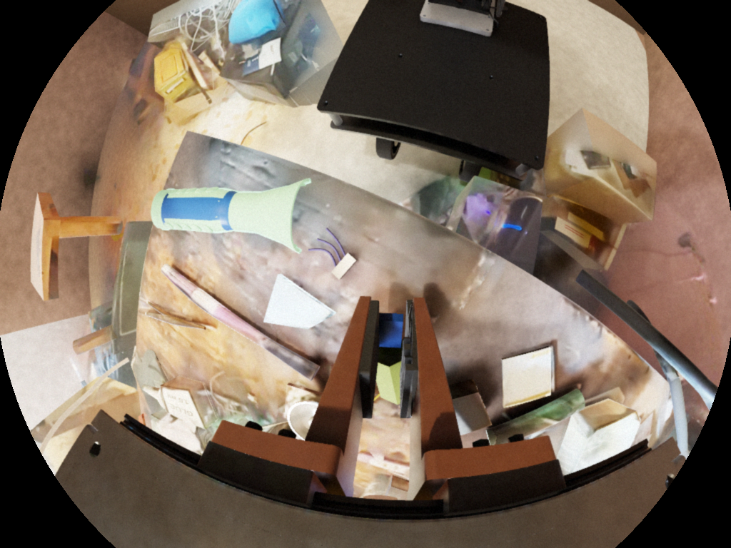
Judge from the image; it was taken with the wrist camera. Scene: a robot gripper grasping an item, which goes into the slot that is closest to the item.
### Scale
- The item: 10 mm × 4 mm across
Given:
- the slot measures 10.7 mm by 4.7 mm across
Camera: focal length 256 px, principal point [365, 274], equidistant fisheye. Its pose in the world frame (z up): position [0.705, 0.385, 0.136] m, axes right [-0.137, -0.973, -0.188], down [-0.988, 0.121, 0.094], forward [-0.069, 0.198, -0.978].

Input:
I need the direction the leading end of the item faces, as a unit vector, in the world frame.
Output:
[-0.81, 0.16, -0.56]

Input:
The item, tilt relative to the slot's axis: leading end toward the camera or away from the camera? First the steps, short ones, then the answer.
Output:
Leading end at [389, 343]
10 mm back along its center line: [390, 329]
If it were straight, that would be at [386, 326]
The difference has a component of 3.5 px toward the camera
At about 1.51 px/mm, that's 3.5 / 1.51 = 2.3 mm
Its tail end leans asin(2.3 / 10) = 13° that way, so its leading end points away from the camera
Final answer: Away

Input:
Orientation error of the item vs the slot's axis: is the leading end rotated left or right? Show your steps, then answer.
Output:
Leading end at [389, 343]
10 mm back along its center line: [390, 329]
If it were straight, that would be at [386, 326]
The difference has a component of 3.0 px right
At about 2.42 px/mm, that's 3.0 / 2.42 = 1.2 mm
Its tail end leans asin(1.2 / 10) = 7° that way, so its leading end points left
Final answer: Left

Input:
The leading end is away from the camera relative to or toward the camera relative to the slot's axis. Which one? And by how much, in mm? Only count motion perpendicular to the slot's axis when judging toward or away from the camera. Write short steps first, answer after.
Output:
Leading end at [389, 343], slot at [390, 350]
Gap along the axis ≈ 2.5 mm
Pushed straight in, it lands at [390, 347]
Its miss has a component of 2.9 px away from the camera
Scale that way ≈ 1.54 px/mm
Offset = 2.9 / 1.54 = 1.9 mm
Final answer: 1.9 mm away

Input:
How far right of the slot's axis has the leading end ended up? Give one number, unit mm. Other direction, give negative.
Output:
0.3

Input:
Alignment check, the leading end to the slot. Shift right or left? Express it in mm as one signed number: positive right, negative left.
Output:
-0.3

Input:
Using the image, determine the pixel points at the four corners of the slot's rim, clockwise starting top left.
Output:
[378, 347], [402, 345], [402, 353], [378, 355]

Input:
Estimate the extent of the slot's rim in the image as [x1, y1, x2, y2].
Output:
[378, 345, 402, 355]

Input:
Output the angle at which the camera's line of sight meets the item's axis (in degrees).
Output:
35
